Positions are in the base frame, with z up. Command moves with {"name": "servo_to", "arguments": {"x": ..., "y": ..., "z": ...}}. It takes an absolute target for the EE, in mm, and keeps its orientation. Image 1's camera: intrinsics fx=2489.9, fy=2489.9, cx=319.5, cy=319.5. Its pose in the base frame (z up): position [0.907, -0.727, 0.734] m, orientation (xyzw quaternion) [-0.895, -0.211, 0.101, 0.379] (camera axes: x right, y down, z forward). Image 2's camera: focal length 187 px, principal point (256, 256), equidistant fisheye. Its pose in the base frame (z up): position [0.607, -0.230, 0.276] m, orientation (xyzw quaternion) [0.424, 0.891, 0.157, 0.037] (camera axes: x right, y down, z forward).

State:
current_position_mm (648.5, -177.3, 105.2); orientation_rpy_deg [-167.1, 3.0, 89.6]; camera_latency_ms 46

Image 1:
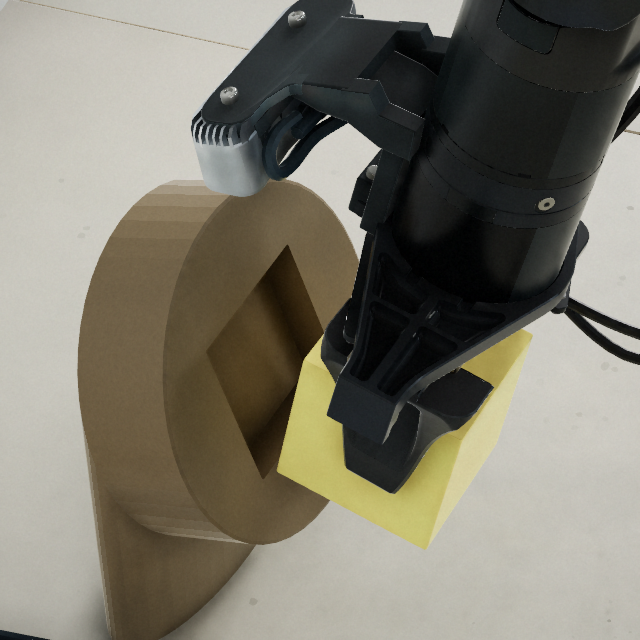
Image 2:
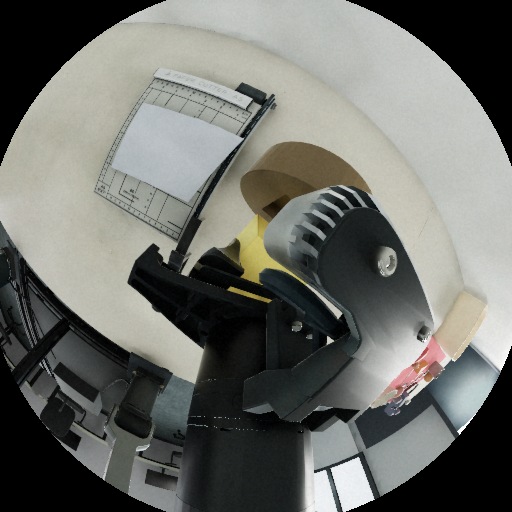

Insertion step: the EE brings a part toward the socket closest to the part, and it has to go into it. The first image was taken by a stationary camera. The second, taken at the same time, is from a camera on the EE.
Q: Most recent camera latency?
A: 46 ms

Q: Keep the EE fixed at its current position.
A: {"name": "servo_to", "arguments": {"x": 648.5, "y": -177.3, "z": 105.2}}
